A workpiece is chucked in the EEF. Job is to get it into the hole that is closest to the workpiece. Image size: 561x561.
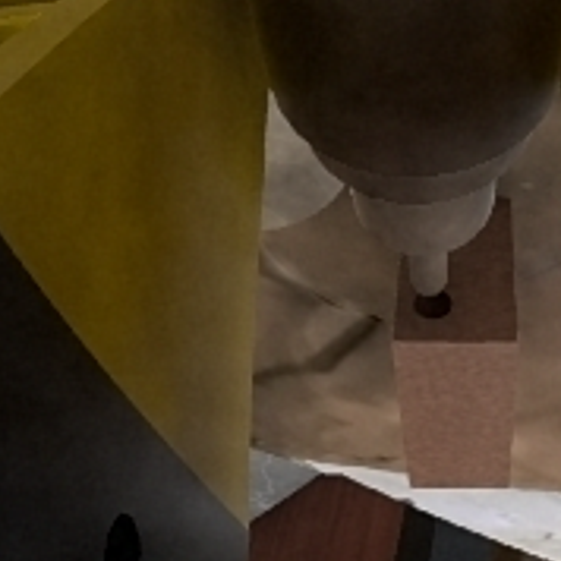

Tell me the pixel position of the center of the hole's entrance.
(432, 304)

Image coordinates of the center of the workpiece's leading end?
(428, 279)

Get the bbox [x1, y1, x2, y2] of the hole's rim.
[412, 289, 452, 319]

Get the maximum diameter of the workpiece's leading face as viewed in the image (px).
36

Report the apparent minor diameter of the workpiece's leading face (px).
33

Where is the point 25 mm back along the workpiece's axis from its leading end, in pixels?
(425, 216)

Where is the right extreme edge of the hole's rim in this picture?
(453, 303)

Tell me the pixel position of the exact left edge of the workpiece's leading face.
(410, 280)

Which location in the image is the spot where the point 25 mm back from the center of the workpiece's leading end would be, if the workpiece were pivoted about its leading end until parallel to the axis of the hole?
(423, 176)

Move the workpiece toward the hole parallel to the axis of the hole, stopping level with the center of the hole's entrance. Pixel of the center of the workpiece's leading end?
(430, 298)

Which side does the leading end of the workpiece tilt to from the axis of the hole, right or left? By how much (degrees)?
0°

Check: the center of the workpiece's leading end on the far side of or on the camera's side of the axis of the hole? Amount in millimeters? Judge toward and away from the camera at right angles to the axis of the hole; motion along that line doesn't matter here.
1.5 mm to the far side

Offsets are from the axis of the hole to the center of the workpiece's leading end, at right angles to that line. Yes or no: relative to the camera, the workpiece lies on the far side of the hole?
Yes

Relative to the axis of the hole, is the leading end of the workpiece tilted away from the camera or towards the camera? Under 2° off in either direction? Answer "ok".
Away

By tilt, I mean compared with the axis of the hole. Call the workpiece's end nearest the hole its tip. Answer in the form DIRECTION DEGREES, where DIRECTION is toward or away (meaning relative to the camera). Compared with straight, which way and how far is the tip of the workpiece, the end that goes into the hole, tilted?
away 20
